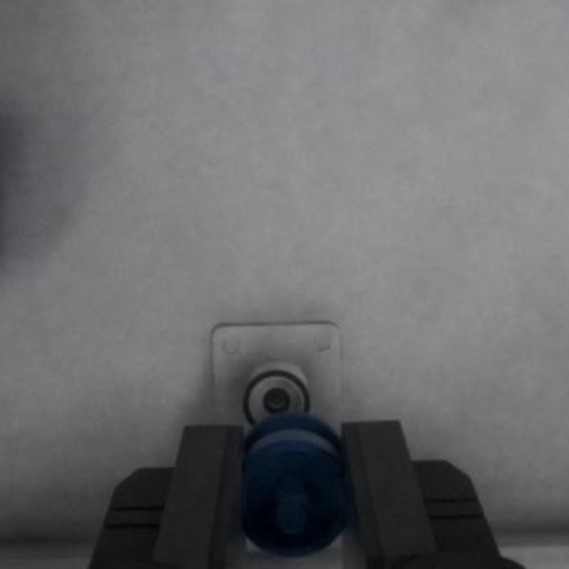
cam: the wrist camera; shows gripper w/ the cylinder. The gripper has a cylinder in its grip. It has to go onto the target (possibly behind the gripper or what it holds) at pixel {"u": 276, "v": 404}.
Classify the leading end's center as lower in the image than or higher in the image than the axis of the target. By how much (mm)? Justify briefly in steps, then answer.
Leading end at [291, 467], target at [276, 404]
Gap along the axis ≈ 1.0 mm
Pushed straight on, it lands at [290, 465]
Its miss has a component of 61.5 px toward the bottom of the picture
Scale that way ≈ 8.09 px/mm
Offset = 61.5 / 8.09 = 7.6 mm
=> lower, 7.6 mm

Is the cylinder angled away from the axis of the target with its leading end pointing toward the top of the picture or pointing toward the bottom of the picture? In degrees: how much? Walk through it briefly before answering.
Leading end at [291, 467]
20 mm back along its center line: [292, 511]
If it were straight, that would be at [291, 499]
The difference has a component of 12.6 px toward the bottom of the picture
At about 9.31 px/mm, that's 12.6 / 9.31 = 1.4 mm
Its tail end leans asin(1.4 / 20) = 4° that way, so its leading end points toward the top of the picture
=> up, 4°
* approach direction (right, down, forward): [-0.03, 0.06, 1.00]
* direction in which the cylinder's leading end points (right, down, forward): [-0.03, -0.01, 1.00]
